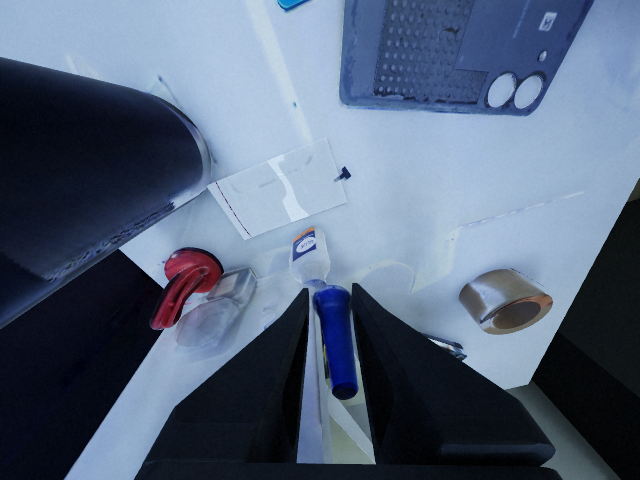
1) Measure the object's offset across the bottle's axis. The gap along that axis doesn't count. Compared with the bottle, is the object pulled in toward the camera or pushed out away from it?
Pulled in
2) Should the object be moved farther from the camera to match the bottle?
Yes
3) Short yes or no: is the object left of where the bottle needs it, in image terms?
No
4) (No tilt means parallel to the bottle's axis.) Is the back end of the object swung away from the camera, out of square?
No
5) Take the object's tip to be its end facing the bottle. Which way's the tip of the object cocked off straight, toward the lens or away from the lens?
Away
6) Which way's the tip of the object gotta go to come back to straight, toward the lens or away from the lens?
Toward
